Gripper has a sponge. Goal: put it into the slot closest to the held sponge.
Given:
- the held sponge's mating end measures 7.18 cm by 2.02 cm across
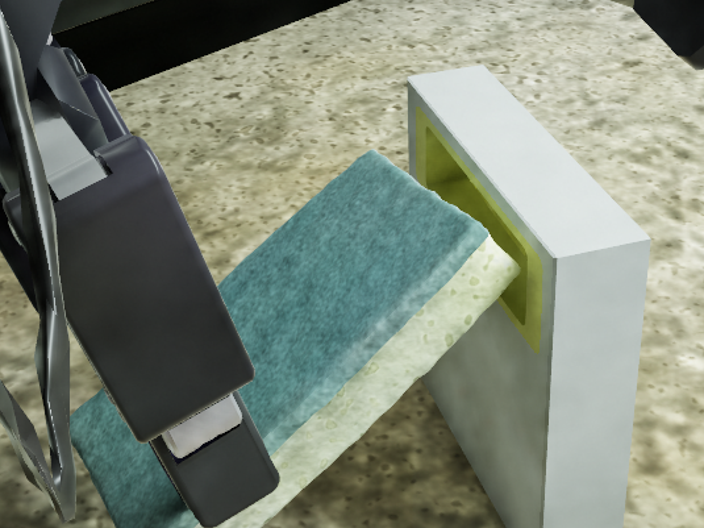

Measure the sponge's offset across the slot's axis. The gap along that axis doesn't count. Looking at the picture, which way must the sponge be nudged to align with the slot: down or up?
Down

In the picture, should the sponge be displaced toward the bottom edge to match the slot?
Yes

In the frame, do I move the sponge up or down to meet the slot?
down

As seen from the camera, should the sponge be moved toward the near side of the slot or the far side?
far

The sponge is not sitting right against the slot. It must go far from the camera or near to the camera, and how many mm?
Far from the camera, by 5 mm.

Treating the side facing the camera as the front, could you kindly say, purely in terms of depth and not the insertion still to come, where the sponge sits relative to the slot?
In front of it

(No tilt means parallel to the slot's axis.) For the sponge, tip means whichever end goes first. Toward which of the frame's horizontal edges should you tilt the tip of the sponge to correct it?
Toward the bottom edge

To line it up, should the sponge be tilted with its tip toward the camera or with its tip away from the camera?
Tilt it 7.2° with its tip away from the camera.

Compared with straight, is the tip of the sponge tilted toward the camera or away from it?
The tip is tilted 7.2° toward the camera.
